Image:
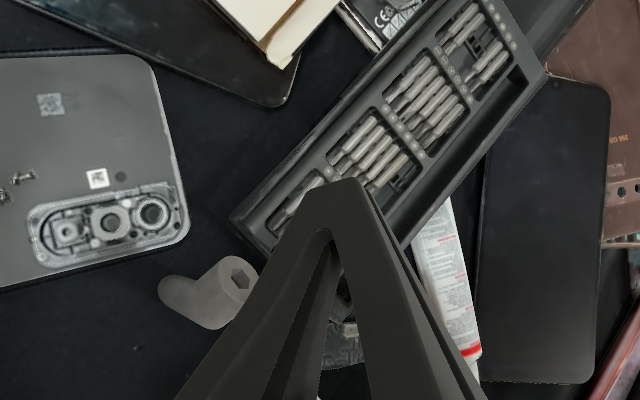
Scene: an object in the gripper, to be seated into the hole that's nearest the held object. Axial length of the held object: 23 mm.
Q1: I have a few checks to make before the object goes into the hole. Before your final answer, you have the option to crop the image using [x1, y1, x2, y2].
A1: [210, 220, 310, 320]
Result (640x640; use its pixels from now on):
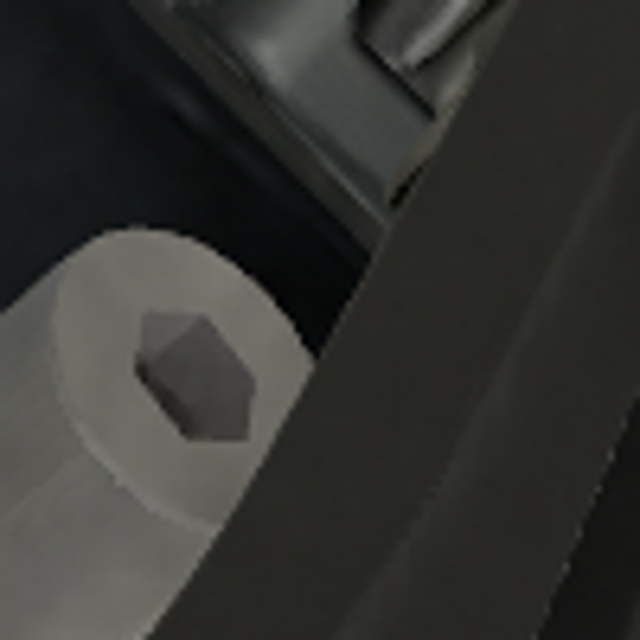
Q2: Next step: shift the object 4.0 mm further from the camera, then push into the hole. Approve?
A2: Not yet. Swing the object's rear end 6° toward the bottom of the picture and 4° further from the camera, pivoting on its leading end. Then make that move, and slide it straight in.
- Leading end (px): (395,201)
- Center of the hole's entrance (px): (195,375)
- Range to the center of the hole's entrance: 16.0 cm
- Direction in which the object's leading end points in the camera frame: [-0.58, 0.63, 0.52]
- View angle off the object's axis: 51°
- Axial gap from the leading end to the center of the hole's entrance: 18.0 mm
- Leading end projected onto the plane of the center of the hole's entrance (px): (146,405)
